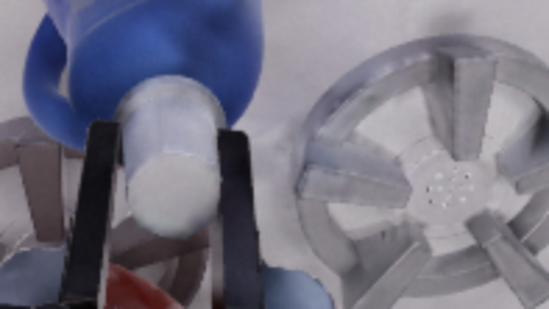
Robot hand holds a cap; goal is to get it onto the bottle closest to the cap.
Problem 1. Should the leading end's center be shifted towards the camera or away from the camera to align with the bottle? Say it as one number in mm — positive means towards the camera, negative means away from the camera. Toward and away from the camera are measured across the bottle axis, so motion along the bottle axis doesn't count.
0.3
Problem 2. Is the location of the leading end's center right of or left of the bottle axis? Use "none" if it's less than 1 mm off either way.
none
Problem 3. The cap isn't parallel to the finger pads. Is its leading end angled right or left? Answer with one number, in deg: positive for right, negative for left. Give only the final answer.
-4
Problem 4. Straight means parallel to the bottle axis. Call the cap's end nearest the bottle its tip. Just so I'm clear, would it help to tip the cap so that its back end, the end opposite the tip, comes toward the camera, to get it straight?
No
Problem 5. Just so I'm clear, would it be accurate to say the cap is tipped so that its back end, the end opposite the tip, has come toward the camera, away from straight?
Yes
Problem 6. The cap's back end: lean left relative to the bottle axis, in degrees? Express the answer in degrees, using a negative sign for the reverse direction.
1
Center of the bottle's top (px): [168, 117]
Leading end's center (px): [168, 126]
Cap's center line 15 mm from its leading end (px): [172, 167]
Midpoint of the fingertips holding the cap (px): [166, 150]
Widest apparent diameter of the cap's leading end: 114 px
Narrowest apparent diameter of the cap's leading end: 102 px
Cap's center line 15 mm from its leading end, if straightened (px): [175, 174]
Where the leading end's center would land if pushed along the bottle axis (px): [167, 118]
